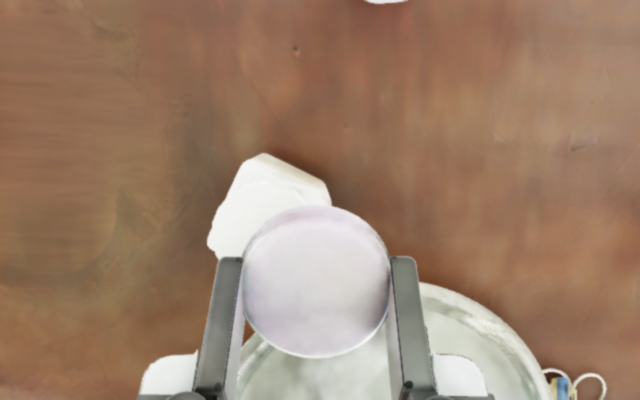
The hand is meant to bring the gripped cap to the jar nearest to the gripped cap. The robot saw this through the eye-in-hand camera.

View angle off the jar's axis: 13°
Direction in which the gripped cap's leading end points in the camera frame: [-0.02, -0.27, 0.96]
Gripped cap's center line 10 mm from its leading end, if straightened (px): (316, 286)
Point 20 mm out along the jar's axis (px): (257, 247)
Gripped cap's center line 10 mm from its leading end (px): (316, 291)
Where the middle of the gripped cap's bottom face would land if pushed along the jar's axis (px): (314, 245)

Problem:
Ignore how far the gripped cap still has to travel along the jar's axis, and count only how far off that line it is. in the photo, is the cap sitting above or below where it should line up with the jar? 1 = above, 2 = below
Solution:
2

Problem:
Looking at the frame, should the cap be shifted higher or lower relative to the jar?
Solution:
Higher
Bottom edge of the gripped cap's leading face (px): (315, 343)

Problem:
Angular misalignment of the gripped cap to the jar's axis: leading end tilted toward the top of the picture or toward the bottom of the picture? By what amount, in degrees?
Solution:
8° up

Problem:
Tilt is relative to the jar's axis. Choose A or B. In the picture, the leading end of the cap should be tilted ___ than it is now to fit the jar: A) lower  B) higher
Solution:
A
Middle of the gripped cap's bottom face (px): (315, 276)
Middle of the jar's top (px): (263, 235)

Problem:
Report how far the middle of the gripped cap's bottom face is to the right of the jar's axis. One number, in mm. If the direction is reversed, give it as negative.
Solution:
19.1

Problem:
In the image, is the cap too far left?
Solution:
No
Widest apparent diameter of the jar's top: 104 px
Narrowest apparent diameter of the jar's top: 101 px
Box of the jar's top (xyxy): [211, 183, 314, 284]
